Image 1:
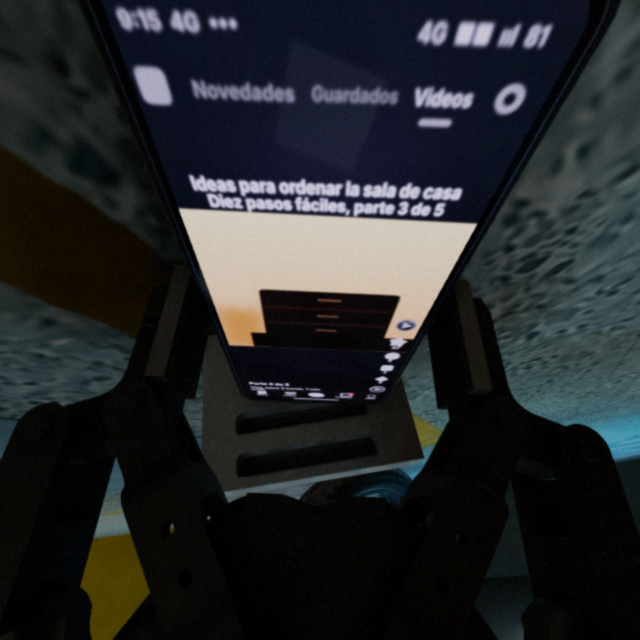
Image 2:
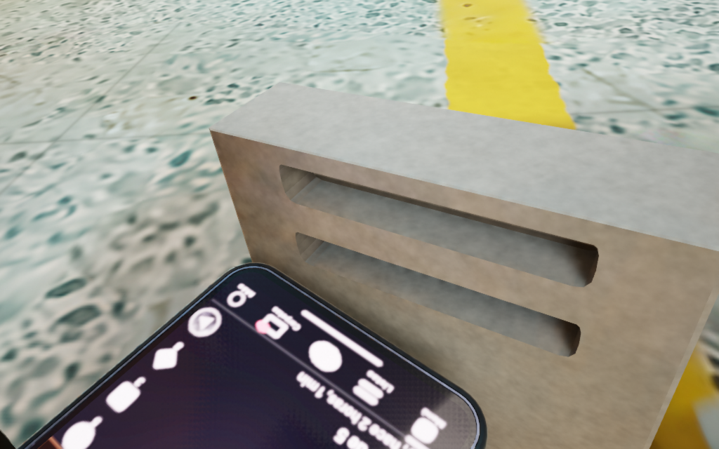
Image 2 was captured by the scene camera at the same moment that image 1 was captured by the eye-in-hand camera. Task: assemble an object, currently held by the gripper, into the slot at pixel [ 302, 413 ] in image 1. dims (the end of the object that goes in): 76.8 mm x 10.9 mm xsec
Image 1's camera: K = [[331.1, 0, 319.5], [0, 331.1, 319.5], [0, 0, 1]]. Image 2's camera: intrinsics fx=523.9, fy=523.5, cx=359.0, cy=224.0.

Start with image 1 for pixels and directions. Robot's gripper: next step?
Swing the object's back end 6.6 degrees left, pivoting on its leading end. Turn it 9.6 degrees counterclockwise, as seen from its back end. Shift the object 9.1 mm left and 3.9 mm to the near side. Then push it straight in.
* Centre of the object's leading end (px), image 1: (313, 395)
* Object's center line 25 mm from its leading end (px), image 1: (315, 376)
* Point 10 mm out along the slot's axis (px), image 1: (300, 409)
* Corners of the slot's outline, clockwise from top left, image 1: (235, 414), (366, 393), (370, 413), (235, 435)
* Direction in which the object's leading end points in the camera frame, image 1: [-0.05, 0.56, 0.83]
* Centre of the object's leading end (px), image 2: (362, 331)
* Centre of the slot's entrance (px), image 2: (418, 288)
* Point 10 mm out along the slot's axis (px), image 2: (399, 315)
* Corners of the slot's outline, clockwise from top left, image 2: (293, 230), (582, 326), (574, 361), (301, 261)
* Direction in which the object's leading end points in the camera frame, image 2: [0.61, -0.58, 0.54]
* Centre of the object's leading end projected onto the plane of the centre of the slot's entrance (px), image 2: (391, 293)
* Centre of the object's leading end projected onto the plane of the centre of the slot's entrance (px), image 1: (315, 402)
